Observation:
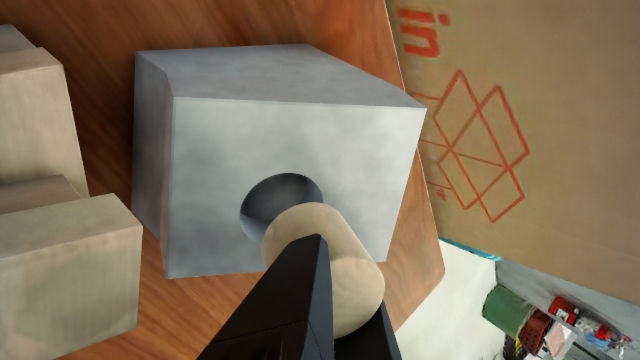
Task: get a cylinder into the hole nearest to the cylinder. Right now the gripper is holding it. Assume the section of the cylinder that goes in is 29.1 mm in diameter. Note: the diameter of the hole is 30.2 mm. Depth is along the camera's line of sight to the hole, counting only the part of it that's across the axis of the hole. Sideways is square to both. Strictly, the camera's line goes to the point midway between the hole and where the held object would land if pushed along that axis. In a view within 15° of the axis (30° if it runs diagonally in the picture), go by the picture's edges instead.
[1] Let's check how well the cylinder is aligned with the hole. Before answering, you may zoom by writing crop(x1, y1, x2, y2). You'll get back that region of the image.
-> crop(200, 110, 400, 310)
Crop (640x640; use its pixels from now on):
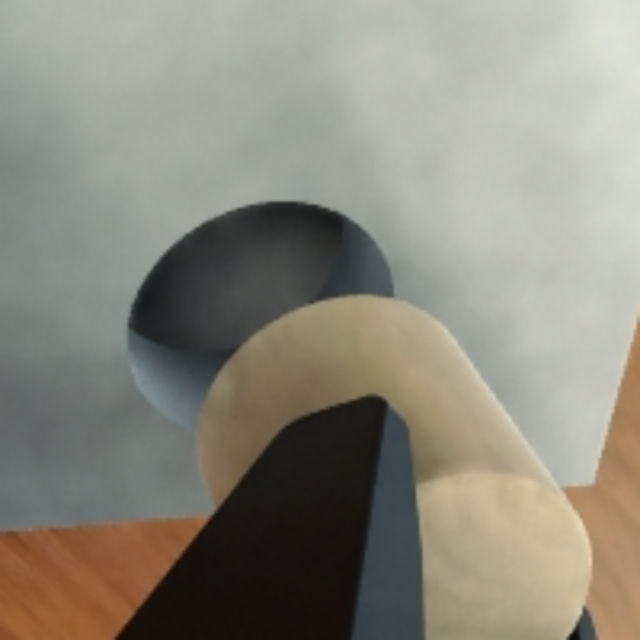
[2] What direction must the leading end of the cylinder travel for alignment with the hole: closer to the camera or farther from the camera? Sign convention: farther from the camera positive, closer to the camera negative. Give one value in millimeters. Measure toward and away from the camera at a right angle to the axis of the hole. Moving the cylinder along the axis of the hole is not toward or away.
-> -1.6
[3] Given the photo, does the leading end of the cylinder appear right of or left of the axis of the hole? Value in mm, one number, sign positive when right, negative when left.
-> 1.8
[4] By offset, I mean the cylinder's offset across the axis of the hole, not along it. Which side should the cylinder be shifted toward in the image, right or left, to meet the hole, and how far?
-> Left, 1.8 mm
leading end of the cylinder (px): [333, 416]
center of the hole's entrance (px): [263, 323]
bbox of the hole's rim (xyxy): [127, 201, 393, 437]
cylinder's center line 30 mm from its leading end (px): [444, 610]
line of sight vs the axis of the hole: 36 deg
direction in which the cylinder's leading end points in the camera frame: [-0.34, -0.47, 0.81]
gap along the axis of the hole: 17.6 mm
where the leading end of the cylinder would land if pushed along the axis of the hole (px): [284, 326]
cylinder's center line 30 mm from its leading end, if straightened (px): [441, 612]
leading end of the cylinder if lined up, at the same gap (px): [312, 414]
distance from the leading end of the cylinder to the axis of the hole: 2.4 mm
